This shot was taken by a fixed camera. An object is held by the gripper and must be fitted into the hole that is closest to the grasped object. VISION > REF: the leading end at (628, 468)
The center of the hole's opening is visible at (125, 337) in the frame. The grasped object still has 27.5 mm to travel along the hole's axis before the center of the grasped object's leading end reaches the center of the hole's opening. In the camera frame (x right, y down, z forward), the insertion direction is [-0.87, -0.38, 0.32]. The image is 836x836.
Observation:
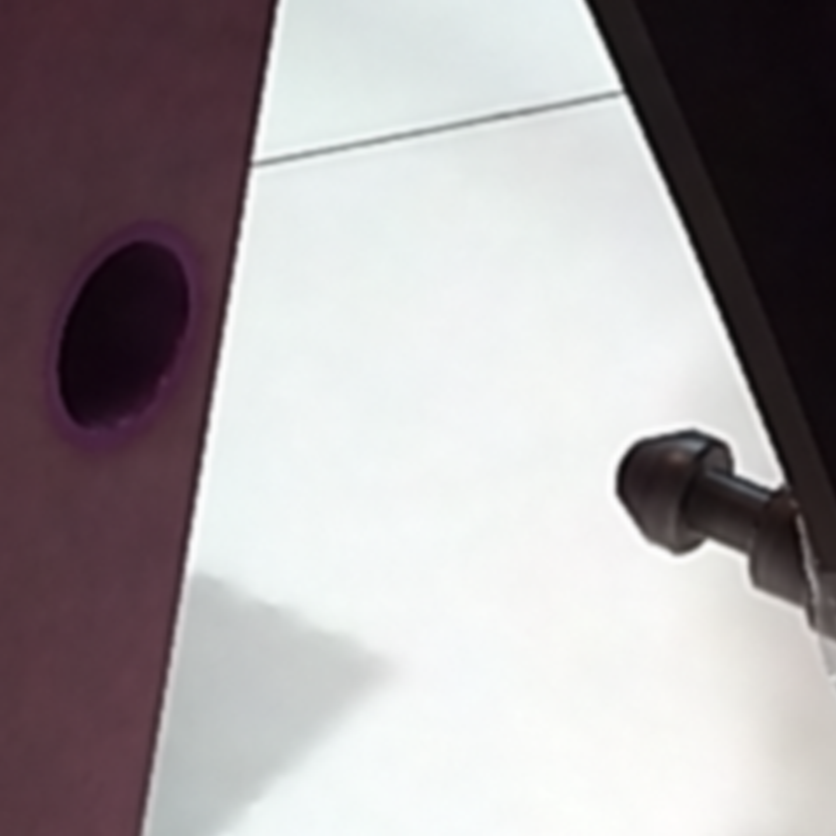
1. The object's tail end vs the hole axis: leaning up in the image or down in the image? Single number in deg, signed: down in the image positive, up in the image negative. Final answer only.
+1
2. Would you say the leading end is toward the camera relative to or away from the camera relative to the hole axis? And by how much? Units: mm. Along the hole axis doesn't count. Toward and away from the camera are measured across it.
Away, 2.5 mm
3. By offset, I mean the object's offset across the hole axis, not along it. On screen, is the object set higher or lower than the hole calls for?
higher
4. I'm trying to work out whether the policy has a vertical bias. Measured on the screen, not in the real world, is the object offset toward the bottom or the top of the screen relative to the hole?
Top
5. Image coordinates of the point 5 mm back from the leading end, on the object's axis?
(715, 504)
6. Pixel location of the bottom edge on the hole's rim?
(88, 431)
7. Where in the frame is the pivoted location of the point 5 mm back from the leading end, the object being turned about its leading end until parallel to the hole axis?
(716, 503)
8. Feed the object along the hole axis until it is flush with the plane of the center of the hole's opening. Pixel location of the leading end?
(176, 284)
